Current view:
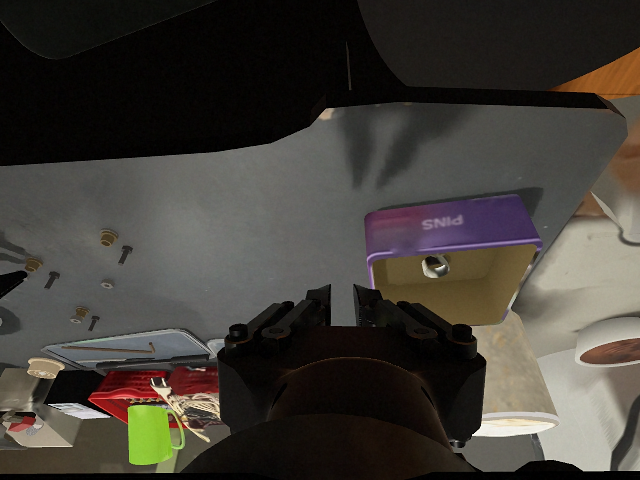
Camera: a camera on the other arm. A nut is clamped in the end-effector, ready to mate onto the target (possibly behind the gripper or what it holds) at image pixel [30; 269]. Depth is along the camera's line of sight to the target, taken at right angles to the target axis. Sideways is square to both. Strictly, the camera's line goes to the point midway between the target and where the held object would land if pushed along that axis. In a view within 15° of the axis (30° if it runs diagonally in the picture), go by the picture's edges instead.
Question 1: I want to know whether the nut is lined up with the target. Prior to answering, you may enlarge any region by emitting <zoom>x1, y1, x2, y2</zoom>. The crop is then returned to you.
<zoom>0, 220, 100, 320</zoom>
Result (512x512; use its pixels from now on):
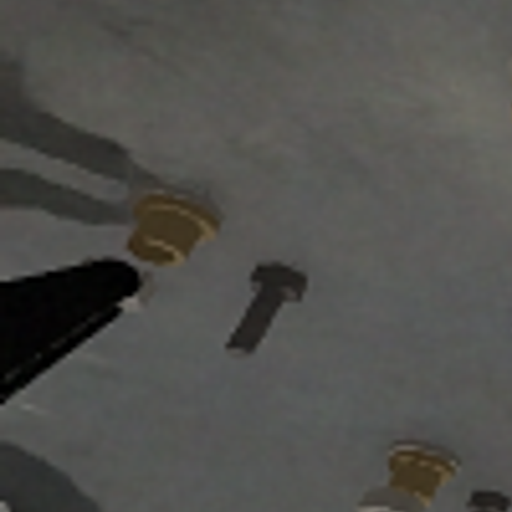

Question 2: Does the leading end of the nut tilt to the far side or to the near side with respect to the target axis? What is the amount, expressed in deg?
4 degrees to the near side

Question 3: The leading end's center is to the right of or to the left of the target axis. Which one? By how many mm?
3 mm left

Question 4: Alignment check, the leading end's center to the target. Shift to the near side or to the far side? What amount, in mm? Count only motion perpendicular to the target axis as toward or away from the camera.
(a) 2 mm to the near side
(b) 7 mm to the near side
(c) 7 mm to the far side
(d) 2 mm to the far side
b

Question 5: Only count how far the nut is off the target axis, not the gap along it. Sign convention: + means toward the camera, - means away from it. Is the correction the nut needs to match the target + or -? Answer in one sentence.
The correction is +.

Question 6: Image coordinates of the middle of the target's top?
(155, 252)

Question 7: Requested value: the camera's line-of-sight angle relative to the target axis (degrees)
65

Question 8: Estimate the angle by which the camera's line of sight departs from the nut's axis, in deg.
69

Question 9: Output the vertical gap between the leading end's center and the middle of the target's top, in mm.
3

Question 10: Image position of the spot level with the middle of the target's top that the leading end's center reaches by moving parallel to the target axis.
(129, 261)
